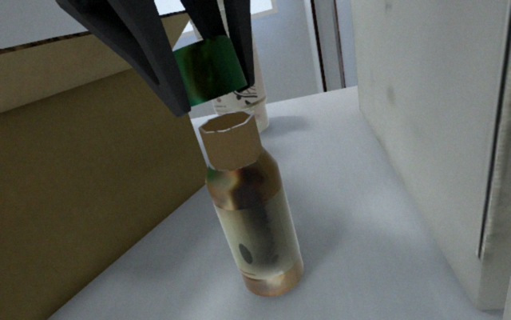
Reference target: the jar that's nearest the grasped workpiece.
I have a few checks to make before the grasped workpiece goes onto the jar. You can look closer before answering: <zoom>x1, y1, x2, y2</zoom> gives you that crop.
<zoom>140, 10, 300, 170</zoom>
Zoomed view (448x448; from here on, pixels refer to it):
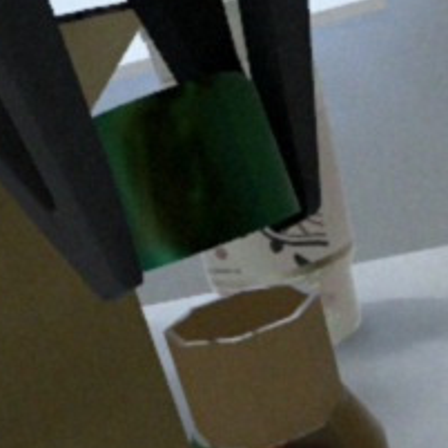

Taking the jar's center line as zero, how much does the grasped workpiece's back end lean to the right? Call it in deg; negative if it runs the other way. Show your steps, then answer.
Bottom at x=209, y=243
20 mm back along its center line: x=162, y=121
If it were straight, that would be at x=170, y=118
The difference has a component of 9.3 px to the left
At about 6.42 px/mm, that's 9.3 / 6.42 = 1.4 mm
Its back end leans asin(1.4 / 20) = 4° that way, so its bottom points to the right
Answer: -4

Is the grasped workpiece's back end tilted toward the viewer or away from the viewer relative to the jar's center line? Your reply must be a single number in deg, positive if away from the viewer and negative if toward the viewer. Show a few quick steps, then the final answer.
If it were straight, the grasped workpiece would be seen about 78° from end-on
It's seen about 87° from end-on
Its back end leans 87 - 78 = 9° away from the viewer, so its bottom points toward the viewer
Answer: +9

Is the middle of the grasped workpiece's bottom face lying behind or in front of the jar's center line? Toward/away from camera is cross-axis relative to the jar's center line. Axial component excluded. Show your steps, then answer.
Bottom at x=209, y=243, jar at x=239, y=311
Gap along the axis ≈ 11.5 mm
Pushed straight on, it lands at x=229, y=309
Its miss has a component of 5.5 px away from the viewer
Scale that way ≈ 1.71 px/mm
Offset = 5.5 / 1.71 = 3.2 mm
Answer: Behind
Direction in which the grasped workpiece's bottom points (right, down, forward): [0.33, 0.90, 0.28]
